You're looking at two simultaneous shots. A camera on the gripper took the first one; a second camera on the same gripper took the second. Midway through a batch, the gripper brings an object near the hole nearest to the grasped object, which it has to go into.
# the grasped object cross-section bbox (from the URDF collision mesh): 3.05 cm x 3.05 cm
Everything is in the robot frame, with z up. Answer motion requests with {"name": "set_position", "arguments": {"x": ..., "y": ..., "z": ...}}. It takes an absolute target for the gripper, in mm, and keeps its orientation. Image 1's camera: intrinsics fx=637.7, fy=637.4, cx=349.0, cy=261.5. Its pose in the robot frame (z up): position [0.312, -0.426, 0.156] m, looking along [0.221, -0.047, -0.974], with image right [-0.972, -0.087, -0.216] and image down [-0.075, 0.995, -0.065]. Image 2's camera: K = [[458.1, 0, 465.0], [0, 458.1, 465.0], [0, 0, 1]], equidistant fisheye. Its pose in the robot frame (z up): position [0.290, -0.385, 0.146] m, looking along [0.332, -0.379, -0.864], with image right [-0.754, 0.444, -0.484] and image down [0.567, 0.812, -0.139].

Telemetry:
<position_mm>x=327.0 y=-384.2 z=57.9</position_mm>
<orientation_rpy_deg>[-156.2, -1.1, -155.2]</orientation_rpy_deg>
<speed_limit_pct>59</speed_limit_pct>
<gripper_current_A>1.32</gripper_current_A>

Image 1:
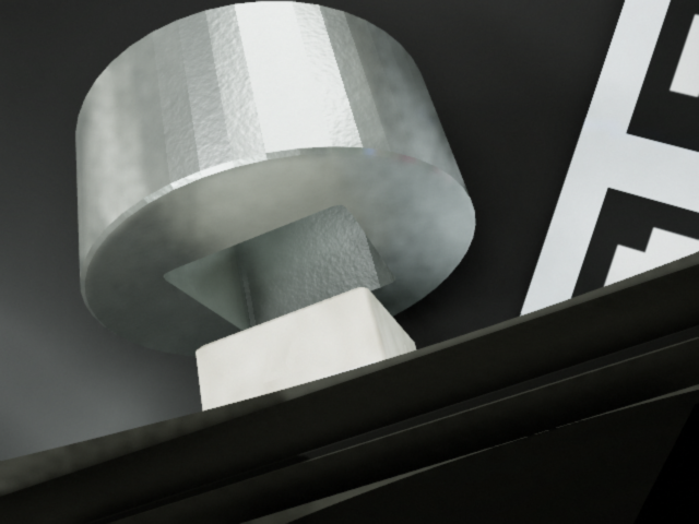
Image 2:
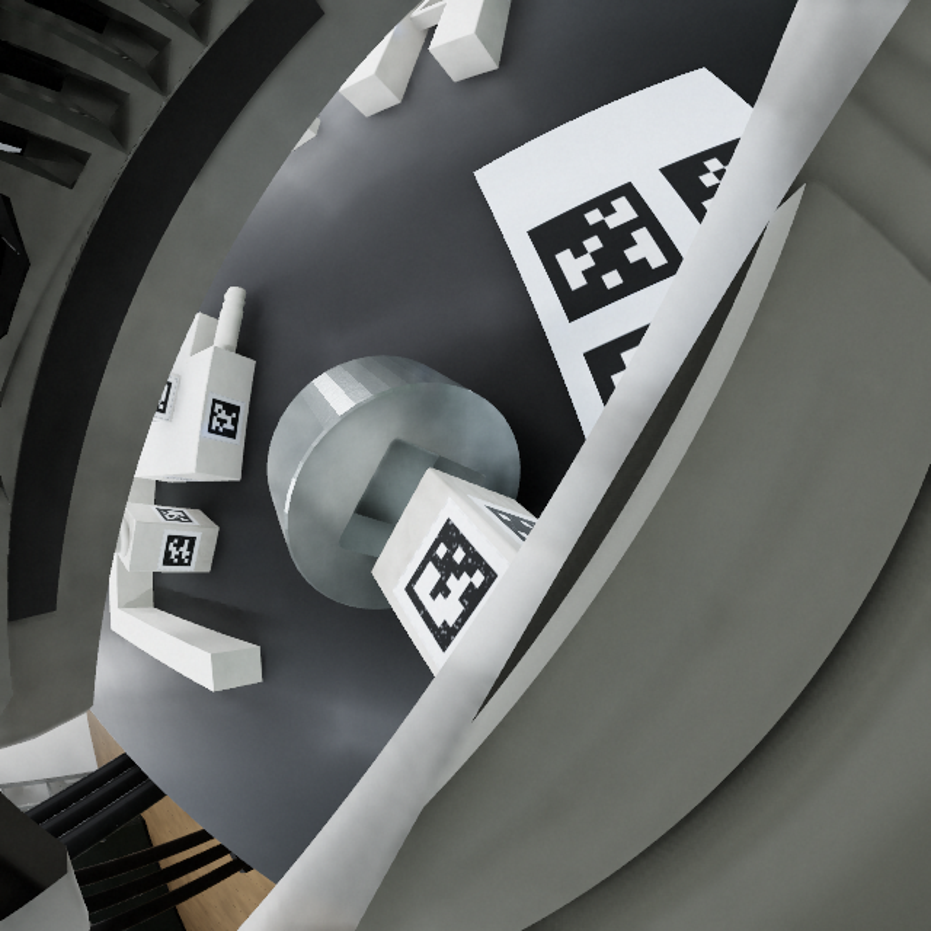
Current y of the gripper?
-384.2
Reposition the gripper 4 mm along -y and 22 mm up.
{"name": "set_position", "arguments": {"x": 327.0, "y": -388.2, "z": 79.9}}
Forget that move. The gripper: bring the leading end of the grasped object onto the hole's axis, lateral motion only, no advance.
{"name": "set_position", "arguments": {"x": 328.3, "y": -384.7, "z": 60.4}}
